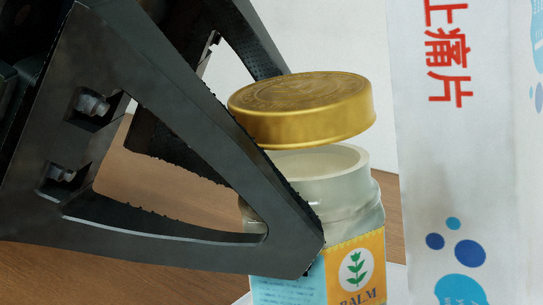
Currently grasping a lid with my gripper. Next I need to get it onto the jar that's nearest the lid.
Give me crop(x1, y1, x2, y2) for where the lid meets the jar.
crop(230, 0, 500, 270)
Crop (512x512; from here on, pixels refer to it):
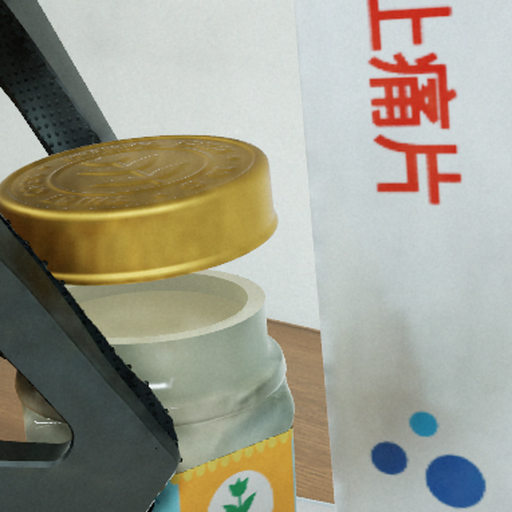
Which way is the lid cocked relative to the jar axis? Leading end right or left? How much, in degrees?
Right, 3°
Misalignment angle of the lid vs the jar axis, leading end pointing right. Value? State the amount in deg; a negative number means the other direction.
3
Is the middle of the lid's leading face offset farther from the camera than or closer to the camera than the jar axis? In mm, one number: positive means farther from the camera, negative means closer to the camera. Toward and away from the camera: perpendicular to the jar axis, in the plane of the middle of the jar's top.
-0.1
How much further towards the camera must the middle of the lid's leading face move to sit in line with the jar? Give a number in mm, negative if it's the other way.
-0.1
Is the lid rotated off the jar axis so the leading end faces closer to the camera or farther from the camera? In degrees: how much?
Farther, 2°
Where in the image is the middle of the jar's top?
[144, 302]
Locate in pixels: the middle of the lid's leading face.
[138, 238]
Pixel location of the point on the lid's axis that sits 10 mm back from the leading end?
[130, 172]
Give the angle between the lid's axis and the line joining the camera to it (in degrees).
72°
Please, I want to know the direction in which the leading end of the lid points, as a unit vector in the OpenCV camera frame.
[0.13, 0.93, 0.33]
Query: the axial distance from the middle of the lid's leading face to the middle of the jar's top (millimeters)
9.8 mm
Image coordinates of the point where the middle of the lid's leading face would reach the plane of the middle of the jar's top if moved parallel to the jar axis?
[143, 303]
